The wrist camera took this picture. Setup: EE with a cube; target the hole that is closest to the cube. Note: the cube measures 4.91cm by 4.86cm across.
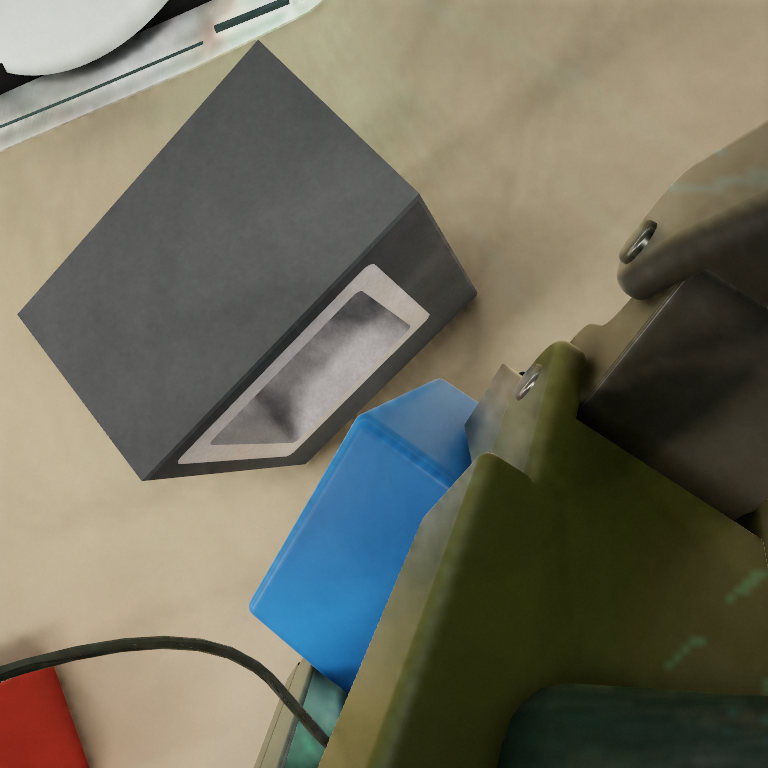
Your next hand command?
Swing the cube's back end 12° left, pivoting on its leading end. Twist it 14° clockwise, as seen from its back end. Shift the cube 10.8 mm right and 20.7 mm to the far side. Then push it straight in.
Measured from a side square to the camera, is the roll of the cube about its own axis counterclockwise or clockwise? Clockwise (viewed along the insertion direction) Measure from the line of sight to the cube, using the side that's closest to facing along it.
counterclockwise
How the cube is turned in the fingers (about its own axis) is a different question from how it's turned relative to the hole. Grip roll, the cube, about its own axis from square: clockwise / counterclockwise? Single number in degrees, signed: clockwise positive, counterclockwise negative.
-11
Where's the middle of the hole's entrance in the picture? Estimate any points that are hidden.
(322, 378)
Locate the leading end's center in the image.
(350, 480)
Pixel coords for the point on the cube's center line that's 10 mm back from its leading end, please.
(386, 507)
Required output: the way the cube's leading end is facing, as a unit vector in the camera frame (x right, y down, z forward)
[-0.80, -0.56, 0.24]
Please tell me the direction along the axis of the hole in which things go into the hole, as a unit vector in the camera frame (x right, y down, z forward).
[-0.66, -0.71, 0.25]
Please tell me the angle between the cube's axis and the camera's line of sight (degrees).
79°
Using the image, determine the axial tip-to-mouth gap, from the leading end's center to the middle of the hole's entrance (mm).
28.9 mm
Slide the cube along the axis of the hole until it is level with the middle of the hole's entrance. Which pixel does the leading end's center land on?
(270, 386)
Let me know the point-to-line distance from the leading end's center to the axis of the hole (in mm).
23.4 mm
